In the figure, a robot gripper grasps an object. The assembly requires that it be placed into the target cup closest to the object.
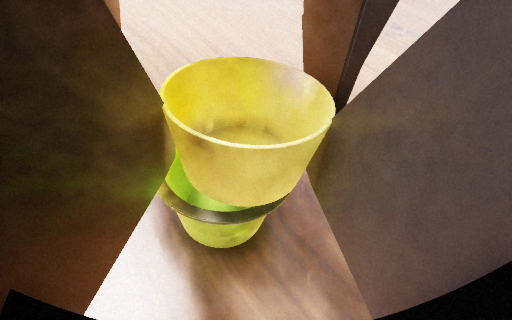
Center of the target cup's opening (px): [225, 158]
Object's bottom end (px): [243, 160]
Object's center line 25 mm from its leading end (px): [248, 101]
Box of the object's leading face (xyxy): [182, 126, 301, 207]
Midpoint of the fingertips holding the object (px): [241, 145]
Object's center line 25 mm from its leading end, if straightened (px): [249, 104]
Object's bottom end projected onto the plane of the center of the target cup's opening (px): [241, 169]

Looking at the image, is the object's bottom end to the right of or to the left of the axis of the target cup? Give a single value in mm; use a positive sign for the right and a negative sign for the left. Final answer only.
7

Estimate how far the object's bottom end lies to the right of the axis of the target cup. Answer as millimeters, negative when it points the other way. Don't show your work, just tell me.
7

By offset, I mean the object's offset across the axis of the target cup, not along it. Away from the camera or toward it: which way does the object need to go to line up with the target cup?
away

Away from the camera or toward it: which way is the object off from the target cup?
toward

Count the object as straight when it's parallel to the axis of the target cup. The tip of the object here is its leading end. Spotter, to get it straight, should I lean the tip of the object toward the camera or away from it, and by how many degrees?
Away from the camera, 4°

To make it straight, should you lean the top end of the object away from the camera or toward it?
toward
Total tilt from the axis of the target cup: 4°
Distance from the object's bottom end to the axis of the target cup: 8 mm
